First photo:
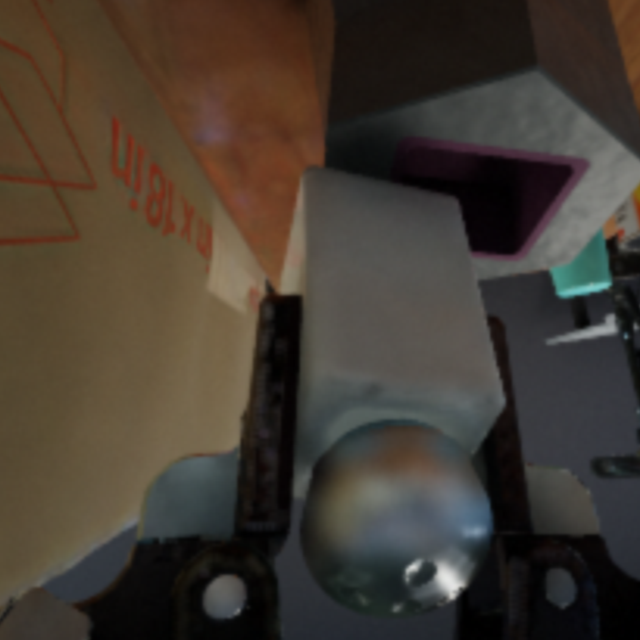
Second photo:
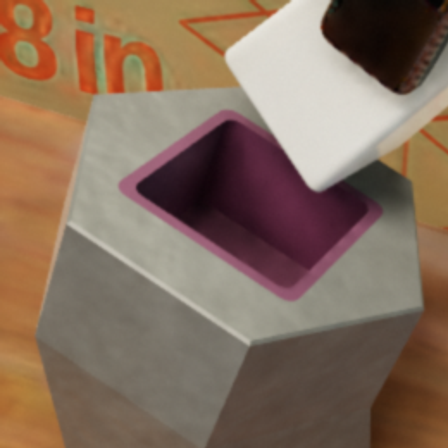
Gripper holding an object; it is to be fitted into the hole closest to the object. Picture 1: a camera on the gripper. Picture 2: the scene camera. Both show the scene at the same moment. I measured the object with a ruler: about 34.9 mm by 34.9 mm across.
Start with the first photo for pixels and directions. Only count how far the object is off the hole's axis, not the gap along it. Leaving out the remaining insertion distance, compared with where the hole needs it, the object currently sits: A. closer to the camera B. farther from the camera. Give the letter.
A

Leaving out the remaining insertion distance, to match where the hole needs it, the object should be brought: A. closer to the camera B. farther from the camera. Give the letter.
B

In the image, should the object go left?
No

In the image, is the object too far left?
Yes

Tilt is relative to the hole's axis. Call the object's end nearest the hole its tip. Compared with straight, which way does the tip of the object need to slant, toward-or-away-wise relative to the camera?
Toward the camera

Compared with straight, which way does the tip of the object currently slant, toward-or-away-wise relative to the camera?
Away from the camera

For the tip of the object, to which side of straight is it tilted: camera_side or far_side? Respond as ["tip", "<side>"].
["tip", "far_side"]

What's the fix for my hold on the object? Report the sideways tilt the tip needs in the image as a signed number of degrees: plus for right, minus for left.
7°

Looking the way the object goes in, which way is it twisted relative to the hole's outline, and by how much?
Clockwise, 8°

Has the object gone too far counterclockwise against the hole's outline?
No
